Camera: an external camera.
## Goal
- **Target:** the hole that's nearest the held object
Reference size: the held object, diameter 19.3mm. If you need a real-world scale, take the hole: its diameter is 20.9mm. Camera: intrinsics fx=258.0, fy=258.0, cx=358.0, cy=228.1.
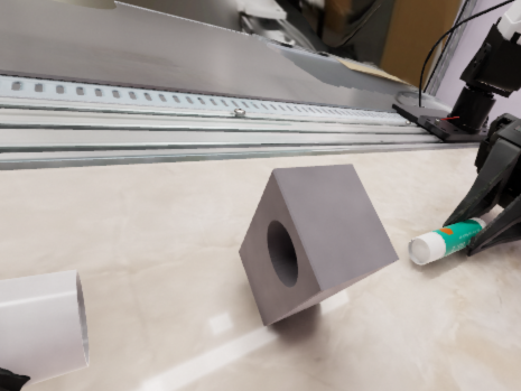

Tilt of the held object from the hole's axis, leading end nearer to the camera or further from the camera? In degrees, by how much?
further, 7.2°

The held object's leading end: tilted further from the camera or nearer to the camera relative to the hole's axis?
further

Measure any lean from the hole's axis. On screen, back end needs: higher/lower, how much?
Lower, 5.3°
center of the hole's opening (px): (281, 254)
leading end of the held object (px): (83, 317)
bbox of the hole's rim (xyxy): [267, 220, 297, 287]
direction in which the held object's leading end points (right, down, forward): [0.70, -0.09, 0.71]
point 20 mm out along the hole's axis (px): (206, 274)
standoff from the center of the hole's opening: 42.5 mm
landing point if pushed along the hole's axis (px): (281, 259)
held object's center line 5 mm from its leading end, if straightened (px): (45, 327)
